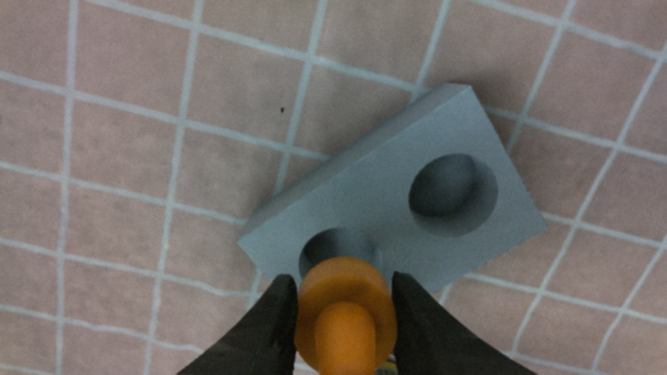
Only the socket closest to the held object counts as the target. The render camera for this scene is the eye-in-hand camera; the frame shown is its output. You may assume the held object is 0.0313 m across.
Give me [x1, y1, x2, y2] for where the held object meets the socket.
[190, 115, 450, 375]
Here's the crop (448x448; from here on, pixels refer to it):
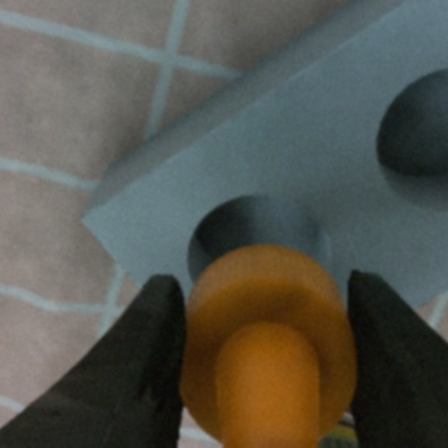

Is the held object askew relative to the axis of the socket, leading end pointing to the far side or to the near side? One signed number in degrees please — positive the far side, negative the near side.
13

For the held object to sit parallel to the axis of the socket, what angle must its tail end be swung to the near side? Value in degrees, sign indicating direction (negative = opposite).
-13

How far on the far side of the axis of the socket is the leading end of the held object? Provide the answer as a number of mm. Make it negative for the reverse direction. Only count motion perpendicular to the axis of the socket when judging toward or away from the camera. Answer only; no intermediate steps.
0.6
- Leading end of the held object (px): (265, 323)
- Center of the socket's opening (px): (259, 260)
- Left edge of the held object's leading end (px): (183, 327)
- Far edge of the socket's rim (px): (262, 321)

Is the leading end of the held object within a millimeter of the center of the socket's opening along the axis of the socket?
No
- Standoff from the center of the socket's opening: 22.3 mm
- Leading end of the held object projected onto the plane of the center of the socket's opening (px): (261, 262)
